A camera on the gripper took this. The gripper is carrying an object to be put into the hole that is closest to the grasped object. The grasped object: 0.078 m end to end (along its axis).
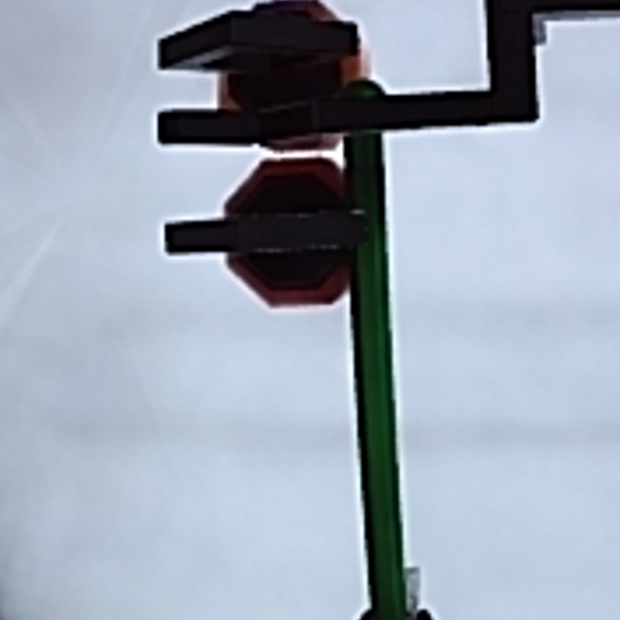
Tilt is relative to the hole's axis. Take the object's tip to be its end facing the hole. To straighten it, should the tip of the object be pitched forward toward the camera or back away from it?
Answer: The tip should be pitched back away from the camera.
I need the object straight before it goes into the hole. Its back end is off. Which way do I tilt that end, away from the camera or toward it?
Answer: Toward the camera.
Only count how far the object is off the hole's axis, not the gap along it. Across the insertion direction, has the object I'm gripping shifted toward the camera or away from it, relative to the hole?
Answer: It has shifted away from the camera.
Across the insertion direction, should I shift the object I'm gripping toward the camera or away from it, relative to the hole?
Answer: I should shift it toward the camera.
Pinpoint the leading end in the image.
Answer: (361, 78)
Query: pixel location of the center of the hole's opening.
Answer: (257, 61)
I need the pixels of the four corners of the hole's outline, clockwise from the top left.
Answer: (194, 66), (242, 50), (321, 56), (270, 71)
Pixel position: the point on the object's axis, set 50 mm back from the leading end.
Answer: (384, 550)
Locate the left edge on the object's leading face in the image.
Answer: (337, 79)
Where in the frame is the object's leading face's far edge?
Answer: (360, 80)
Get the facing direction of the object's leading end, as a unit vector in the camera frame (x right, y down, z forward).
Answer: [-0.03, -1.00, -0.08]
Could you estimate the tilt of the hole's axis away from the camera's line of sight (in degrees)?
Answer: 80°
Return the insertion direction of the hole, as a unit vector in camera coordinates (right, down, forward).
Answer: [-0.05, -1.00, -0.02]
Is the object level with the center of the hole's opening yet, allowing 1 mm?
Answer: Yes
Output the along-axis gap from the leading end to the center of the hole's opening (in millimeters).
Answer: 0.6 mm
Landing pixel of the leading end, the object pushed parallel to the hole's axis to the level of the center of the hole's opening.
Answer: (361, 72)
